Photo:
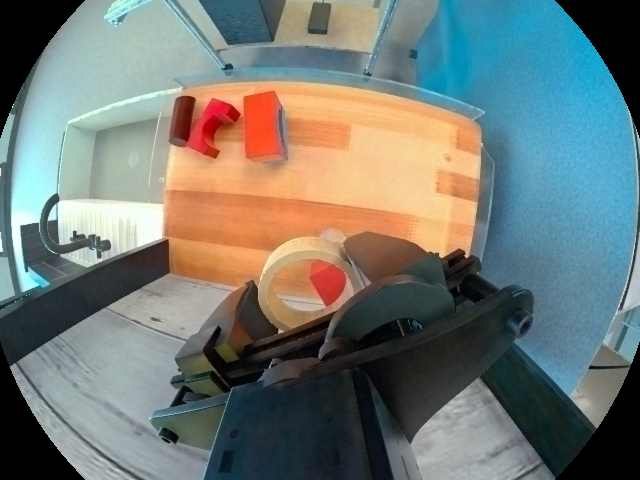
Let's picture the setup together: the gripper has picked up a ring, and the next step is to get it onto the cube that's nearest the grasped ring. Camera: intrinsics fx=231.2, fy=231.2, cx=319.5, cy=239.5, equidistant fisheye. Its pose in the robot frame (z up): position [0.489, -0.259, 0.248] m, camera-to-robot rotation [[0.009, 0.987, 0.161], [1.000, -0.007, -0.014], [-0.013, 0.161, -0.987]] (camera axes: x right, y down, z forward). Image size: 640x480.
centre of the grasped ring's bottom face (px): (309, 280)
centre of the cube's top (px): (341, 286)
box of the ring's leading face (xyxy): [263, 236, 354, 316]
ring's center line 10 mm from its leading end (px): (309, 292)
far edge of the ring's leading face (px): (312, 316)
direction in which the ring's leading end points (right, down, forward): [-0.07, -0.32, 0.95]
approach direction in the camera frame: [0.01, -0.16, 0.99]
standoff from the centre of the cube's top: 32 mm
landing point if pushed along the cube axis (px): (312, 262)
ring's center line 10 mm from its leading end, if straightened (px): (307, 288)
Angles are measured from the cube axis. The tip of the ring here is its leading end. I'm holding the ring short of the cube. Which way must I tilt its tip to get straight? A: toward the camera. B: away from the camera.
B
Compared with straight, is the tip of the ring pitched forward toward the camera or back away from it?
The tip is pitched forward toward the camera.
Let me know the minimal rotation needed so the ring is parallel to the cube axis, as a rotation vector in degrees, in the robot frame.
[5, -9, 0]
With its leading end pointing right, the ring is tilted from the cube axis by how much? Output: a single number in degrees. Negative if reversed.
-4
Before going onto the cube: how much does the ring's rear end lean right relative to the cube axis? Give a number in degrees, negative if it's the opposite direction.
4
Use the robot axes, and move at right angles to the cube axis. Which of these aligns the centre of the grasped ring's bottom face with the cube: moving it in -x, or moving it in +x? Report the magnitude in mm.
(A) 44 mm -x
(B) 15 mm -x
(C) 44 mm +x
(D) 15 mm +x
D
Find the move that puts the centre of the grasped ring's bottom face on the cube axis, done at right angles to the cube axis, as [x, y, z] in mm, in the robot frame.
[15.4, 17.2, 0.0]
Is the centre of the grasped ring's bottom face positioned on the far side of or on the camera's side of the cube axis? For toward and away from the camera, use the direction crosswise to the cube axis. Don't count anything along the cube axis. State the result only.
camera's side
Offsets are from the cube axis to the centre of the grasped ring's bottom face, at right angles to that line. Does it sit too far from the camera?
No.
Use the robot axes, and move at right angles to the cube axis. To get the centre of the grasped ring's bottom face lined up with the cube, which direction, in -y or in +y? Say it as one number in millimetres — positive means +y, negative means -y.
17
